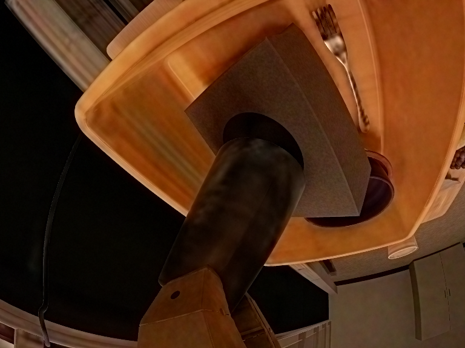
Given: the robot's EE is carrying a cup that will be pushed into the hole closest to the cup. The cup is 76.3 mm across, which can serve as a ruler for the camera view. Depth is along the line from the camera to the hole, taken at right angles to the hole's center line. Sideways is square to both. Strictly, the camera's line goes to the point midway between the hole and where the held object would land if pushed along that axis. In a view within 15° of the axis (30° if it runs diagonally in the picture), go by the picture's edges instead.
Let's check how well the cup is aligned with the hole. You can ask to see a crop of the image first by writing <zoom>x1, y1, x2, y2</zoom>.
<zoom>110, 78, 380, 348</zoom>
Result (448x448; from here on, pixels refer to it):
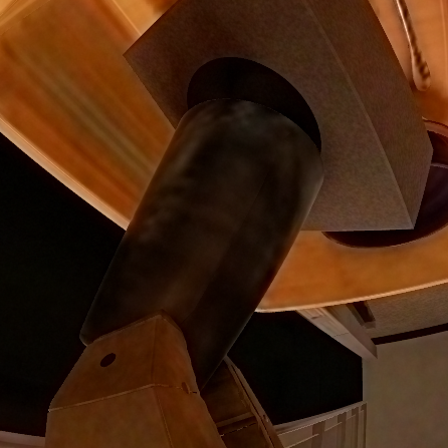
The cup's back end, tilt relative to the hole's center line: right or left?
right
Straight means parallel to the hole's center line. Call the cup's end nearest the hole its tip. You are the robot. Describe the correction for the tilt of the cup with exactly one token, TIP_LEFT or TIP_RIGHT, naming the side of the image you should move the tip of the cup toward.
TIP_RIGHT
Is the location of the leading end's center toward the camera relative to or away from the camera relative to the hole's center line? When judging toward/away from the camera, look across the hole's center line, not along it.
away
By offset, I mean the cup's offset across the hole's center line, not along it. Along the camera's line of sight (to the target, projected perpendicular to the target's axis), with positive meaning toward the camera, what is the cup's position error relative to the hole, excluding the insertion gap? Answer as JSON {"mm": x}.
{"mm": -5.7}
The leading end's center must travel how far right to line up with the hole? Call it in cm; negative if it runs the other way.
-1.02
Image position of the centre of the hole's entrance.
(248, 128)
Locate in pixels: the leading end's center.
(247, 160)
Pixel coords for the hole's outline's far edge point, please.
(219, 161)
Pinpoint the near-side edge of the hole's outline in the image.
(288, 81)
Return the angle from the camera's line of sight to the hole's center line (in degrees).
49
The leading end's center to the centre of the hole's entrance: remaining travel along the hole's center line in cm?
1.04 cm
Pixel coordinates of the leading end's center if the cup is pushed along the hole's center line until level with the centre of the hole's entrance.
(258, 147)
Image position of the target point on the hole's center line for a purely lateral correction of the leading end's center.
(236, 140)
